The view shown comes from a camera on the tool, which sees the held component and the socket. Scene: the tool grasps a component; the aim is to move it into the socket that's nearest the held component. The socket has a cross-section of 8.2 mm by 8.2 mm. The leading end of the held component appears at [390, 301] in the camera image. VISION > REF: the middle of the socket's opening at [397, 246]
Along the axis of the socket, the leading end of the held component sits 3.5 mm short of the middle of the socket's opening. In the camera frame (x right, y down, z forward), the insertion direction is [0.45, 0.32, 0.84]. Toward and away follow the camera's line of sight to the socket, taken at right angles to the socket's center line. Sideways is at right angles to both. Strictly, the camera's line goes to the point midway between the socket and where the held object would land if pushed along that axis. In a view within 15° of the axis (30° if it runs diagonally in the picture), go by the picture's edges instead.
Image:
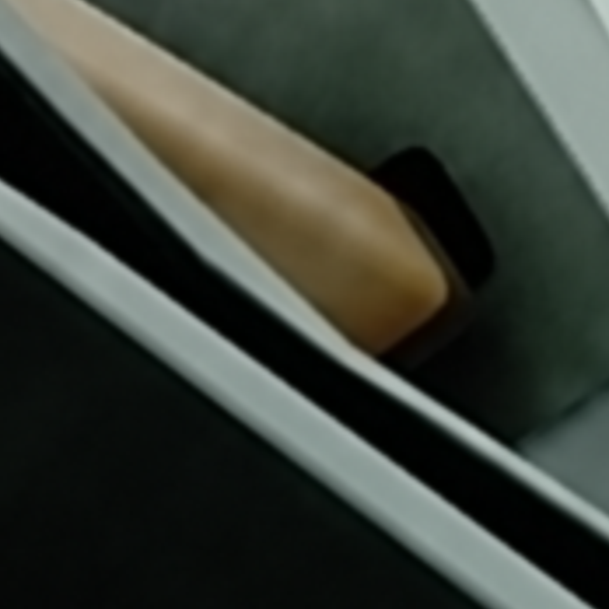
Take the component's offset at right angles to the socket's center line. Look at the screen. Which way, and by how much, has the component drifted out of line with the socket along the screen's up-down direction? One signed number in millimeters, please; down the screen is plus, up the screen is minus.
+2.5 mm

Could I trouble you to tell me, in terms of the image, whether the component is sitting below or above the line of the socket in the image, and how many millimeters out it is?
Below, 2.5 mm

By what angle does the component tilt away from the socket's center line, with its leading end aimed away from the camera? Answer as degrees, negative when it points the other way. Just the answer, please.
1.3

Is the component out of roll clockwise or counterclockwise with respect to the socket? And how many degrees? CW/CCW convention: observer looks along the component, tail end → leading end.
2.1 deg counterclockwise

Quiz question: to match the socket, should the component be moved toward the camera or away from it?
Away from it

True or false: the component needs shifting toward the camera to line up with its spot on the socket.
False
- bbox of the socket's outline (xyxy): [292, 134, 505, 359]
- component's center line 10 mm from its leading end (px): [320, 262]
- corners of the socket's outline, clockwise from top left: [292, 226], [423, 134], [505, 266], [372, 359]
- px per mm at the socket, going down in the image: 20.0
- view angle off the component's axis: 21.7 deg
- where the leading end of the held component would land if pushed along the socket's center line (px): [414, 314]
